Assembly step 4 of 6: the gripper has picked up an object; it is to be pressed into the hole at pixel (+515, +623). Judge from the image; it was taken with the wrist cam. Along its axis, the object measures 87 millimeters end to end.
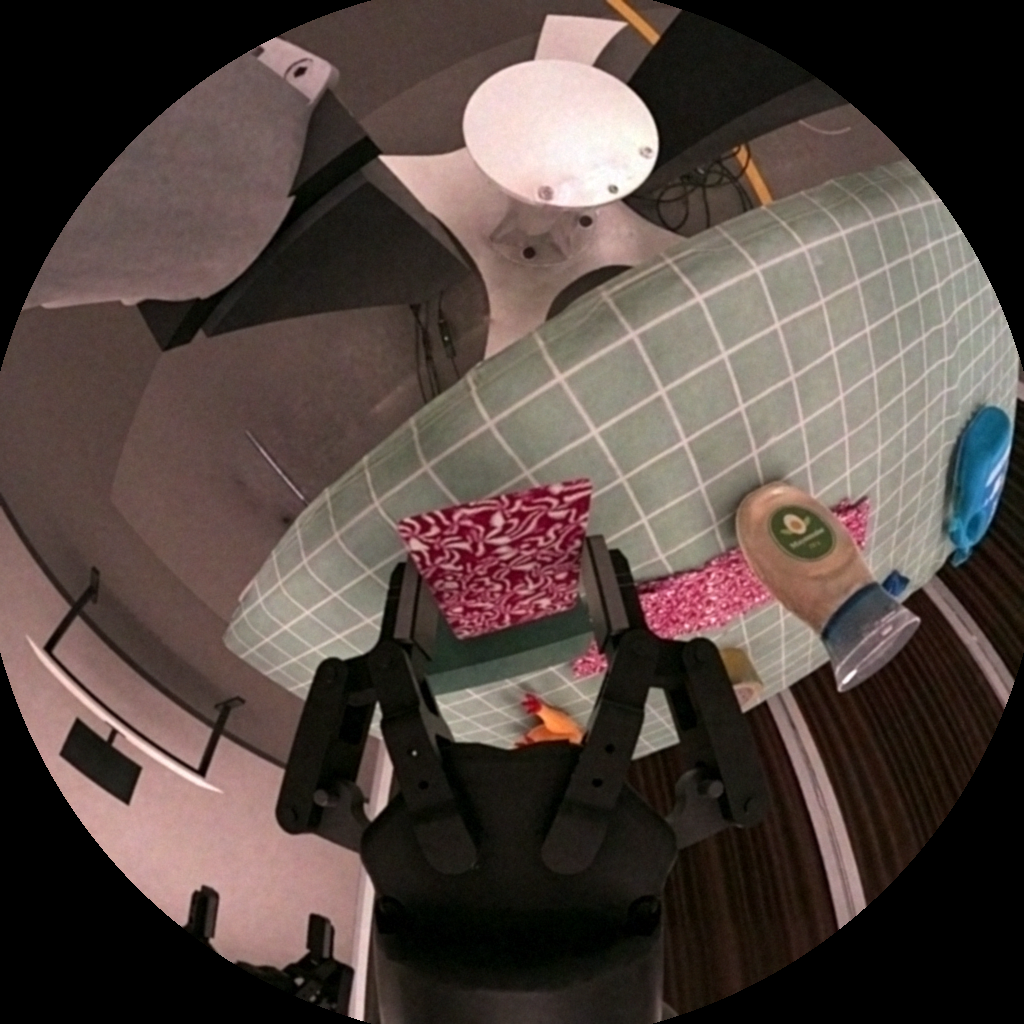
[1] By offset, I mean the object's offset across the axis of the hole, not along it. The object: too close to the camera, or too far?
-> Too close
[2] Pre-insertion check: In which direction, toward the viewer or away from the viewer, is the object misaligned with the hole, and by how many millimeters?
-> Toward the viewer, 16.3 mm
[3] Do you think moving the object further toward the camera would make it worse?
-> Yes
